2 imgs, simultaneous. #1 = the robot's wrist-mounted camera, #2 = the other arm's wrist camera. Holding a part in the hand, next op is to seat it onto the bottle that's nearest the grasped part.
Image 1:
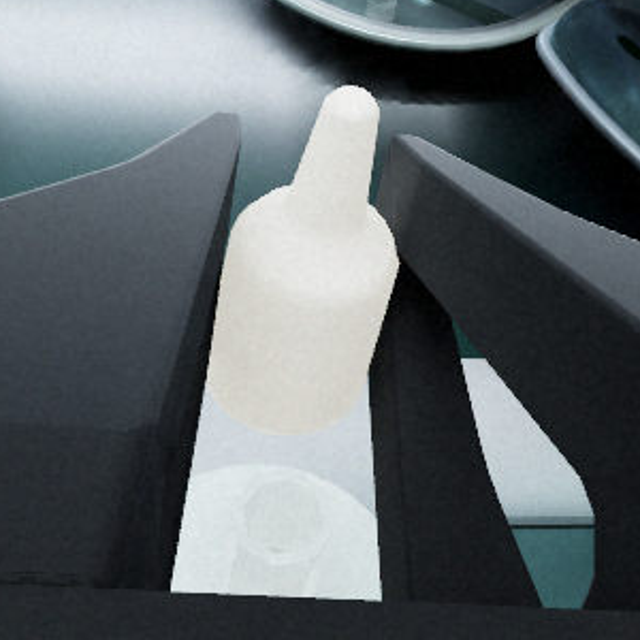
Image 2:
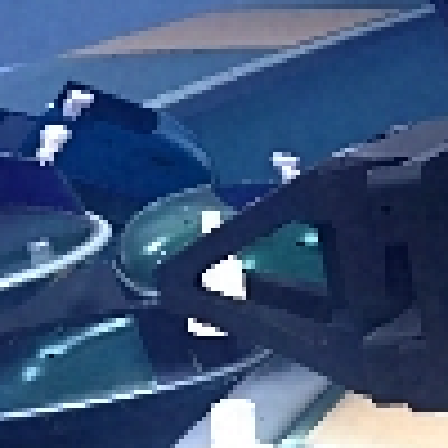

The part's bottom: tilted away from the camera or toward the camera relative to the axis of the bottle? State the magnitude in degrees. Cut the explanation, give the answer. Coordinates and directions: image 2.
toward, 1°
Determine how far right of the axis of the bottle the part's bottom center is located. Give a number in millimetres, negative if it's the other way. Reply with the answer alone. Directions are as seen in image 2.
-2.0
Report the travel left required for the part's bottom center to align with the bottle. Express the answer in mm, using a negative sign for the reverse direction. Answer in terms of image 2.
-2.0
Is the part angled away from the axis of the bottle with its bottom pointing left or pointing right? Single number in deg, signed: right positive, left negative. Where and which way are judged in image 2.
+1
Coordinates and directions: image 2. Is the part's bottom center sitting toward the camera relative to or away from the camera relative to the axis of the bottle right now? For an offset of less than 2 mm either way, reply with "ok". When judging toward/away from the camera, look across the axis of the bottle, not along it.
toward
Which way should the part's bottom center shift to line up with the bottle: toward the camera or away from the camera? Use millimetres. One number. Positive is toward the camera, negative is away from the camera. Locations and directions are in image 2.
-2.7
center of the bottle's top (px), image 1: (282, 515)
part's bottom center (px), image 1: (285, 366)
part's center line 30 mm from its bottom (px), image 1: (331, 149)
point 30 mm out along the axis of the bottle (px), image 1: (317, 366)
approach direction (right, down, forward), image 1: [-0.19, 0.76, 0.62]
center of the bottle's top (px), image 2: (231, 407)
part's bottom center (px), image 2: (218, 325)
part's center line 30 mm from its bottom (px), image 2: (209, 232)
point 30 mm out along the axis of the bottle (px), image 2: (224, 319)
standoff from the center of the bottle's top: 28.9 mm
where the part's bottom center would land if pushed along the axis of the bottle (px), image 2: (225, 411)
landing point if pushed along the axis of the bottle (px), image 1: (255, 509)
